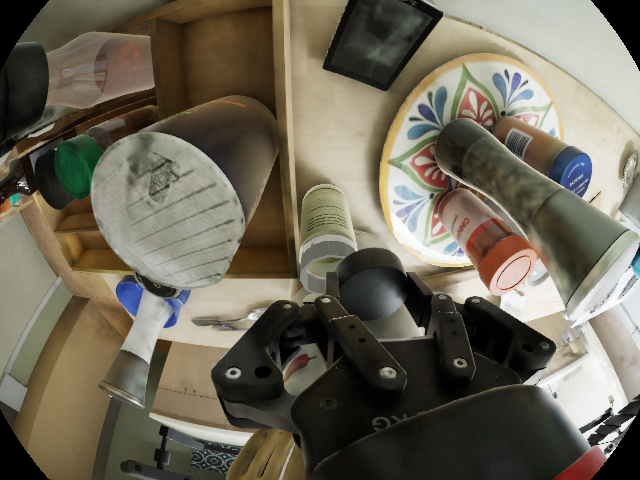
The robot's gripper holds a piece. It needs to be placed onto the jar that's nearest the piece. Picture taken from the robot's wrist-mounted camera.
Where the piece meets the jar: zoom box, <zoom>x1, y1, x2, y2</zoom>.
<zoom>250, 170, 440, 360</zoom>
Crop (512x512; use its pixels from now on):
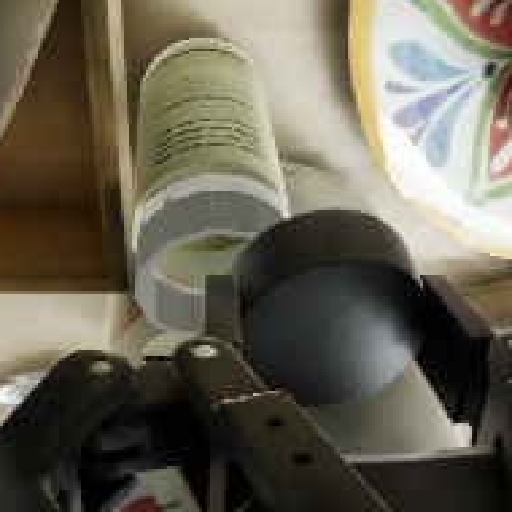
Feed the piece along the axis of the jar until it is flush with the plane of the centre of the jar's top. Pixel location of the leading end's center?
(316, 275)
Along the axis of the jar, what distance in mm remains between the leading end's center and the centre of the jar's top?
4.6 mm
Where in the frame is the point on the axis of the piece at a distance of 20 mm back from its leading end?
(333, 342)
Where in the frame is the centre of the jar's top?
(218, 291)
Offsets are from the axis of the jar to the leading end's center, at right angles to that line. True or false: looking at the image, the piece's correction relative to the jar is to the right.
False
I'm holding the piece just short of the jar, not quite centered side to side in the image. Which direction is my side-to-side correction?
Leftward.
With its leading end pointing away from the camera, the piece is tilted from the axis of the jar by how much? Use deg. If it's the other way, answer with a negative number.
+6
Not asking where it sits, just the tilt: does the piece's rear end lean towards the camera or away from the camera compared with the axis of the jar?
Towards
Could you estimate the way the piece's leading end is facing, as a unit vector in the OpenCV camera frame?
[-0.03, -0.52, 0.85]
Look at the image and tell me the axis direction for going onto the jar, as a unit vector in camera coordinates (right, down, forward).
[-0.03, -0.61, 0.79]
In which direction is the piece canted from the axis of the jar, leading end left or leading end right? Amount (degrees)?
Left, 1 degree
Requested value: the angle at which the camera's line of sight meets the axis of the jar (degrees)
46 degrees
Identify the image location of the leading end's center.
(319, 288)
